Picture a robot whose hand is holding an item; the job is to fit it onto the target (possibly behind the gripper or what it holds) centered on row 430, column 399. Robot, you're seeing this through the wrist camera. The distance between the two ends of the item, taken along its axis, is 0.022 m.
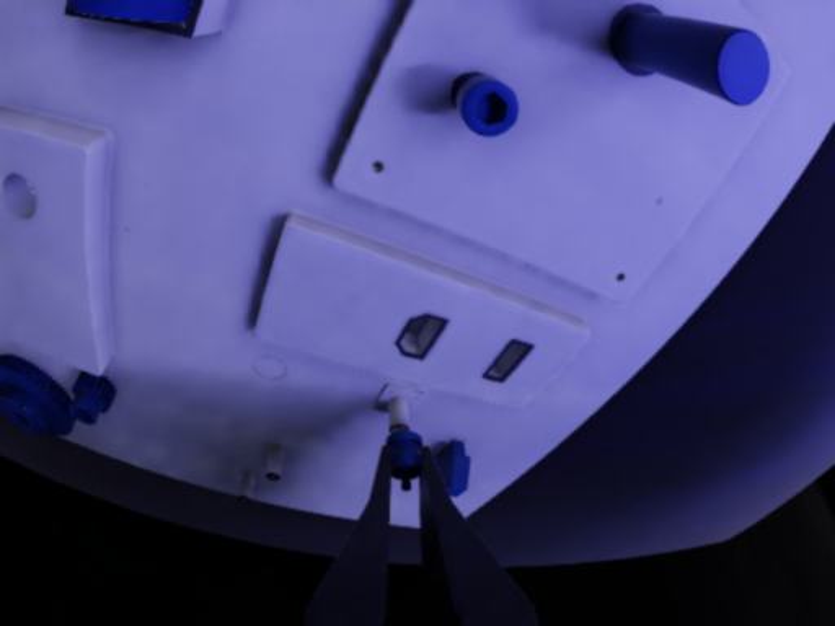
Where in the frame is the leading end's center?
[404, 440]
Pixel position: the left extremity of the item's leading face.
[385, 440]
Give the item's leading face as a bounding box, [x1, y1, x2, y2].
[385, 429, 422, 449]
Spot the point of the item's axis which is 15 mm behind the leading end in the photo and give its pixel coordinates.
[405, 472]
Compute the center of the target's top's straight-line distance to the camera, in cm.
17.8 cm
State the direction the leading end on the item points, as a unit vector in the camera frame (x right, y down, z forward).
[-0.05, -0.64, 0.77]
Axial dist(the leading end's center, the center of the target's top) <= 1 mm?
no
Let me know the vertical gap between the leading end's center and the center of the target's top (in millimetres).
7.2
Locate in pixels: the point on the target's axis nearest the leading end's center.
[399, 445]
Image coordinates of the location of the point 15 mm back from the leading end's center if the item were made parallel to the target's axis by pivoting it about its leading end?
[405, 473]
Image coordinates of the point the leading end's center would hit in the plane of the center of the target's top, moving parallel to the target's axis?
[403, 425]
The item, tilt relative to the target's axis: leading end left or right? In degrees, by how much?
1 deg right
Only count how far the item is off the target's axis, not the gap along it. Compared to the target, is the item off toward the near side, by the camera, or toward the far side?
Toward the near side, 3.7 mm.
